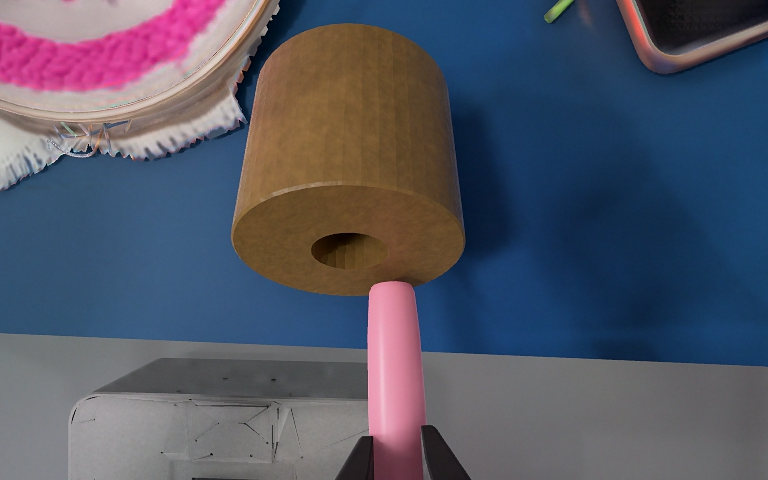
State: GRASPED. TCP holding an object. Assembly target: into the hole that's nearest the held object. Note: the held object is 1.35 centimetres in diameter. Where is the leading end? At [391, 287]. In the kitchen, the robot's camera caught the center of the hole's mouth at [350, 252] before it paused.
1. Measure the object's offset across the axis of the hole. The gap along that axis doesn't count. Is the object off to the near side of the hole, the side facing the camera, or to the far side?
far
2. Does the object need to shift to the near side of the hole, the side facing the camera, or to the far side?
near
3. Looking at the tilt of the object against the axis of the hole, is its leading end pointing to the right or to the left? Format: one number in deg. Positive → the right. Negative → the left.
-1.5
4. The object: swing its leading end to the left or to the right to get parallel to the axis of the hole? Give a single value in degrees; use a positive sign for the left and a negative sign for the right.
-1.5
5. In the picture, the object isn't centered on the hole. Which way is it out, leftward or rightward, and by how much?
Rightward, 10 mm
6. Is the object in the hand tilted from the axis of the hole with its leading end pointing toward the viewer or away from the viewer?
toward
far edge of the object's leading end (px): [390, 293]
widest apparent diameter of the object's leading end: 45 px
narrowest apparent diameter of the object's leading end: 13 px
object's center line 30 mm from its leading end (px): [397, 410]
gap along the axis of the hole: 4 mm
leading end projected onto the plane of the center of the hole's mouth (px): [391, 274]
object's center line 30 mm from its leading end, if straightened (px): [394, 408]
